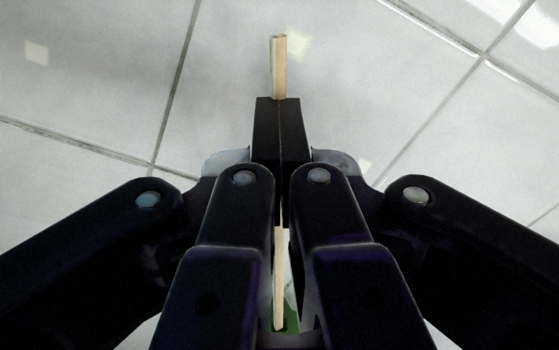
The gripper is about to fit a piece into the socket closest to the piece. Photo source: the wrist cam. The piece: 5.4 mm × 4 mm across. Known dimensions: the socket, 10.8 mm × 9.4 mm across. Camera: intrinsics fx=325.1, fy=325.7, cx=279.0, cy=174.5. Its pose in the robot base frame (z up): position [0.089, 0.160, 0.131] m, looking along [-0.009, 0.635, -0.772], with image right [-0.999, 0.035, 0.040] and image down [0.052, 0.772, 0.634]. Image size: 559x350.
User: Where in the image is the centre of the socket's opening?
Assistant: [279, 324]
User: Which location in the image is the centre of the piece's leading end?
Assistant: [278, 326]
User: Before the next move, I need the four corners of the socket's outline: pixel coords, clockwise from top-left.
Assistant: [270, 318], [287, 317], [287, 331], [271, 332]
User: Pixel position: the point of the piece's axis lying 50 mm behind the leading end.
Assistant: [278, 285]
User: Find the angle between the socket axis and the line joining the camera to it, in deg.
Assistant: 26°
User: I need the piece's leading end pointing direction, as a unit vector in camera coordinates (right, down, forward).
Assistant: [0.00, 0.75, 0.66]
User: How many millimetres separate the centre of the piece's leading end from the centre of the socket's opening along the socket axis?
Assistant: 3.9 mm
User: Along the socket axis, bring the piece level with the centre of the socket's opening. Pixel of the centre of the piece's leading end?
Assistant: [278, 329]
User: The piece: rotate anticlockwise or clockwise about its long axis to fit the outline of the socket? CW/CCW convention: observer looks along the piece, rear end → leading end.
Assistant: clockwise
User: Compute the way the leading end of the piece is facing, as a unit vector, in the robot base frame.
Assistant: [0.03, 1.00, -0.03]
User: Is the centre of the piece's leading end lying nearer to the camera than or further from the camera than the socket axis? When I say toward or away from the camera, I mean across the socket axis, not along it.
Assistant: nearer
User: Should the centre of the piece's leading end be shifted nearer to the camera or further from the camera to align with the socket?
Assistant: further
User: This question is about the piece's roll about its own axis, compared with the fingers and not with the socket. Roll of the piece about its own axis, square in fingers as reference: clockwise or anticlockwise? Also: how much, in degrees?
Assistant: Can't tell exactly from this view: probably between 19° anticlockwise and 48° anticlockwise. A closer look or another angle would help.
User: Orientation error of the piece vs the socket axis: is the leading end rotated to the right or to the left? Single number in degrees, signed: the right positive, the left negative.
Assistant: 0
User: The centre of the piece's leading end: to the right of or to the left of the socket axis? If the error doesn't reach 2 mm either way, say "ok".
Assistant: ok
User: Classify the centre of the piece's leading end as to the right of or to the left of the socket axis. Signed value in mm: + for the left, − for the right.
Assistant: 0.6
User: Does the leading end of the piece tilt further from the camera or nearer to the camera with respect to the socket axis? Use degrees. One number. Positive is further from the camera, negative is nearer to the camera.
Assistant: 2
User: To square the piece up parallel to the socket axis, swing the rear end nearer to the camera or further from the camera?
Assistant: further
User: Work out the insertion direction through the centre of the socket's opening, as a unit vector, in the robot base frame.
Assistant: [0.03, 1.00, 0.00]
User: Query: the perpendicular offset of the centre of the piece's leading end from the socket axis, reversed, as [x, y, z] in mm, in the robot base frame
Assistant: [-0.7, 0.0, -3.0]
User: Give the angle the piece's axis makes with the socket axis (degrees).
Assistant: 2°
